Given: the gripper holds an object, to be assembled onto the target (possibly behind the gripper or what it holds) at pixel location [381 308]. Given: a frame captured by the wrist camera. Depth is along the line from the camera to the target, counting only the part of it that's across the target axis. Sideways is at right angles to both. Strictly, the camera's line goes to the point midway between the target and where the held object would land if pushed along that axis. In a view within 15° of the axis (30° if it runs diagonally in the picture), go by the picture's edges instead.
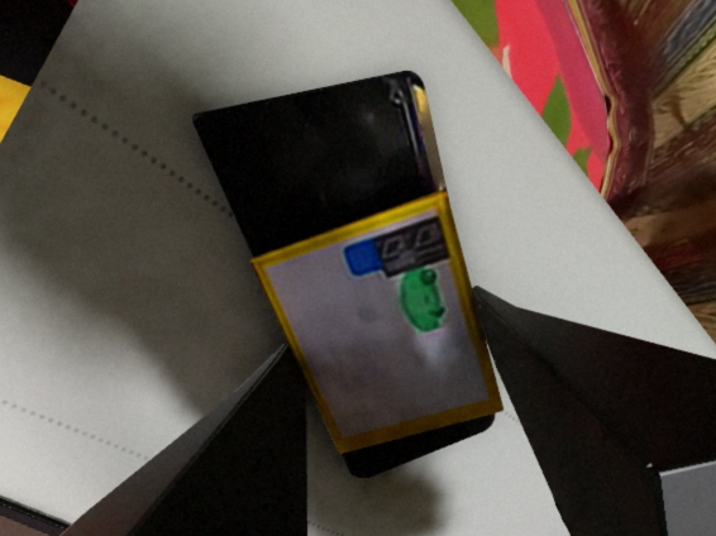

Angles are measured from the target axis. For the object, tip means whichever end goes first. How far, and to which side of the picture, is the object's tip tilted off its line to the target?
12° to the right
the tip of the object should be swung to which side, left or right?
left
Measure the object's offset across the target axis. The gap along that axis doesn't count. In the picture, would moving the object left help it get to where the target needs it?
No
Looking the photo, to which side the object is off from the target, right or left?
Left
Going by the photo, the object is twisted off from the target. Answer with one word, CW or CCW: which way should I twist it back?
CW
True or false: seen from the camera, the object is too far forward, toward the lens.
False
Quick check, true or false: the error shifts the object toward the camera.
False
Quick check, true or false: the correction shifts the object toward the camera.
True
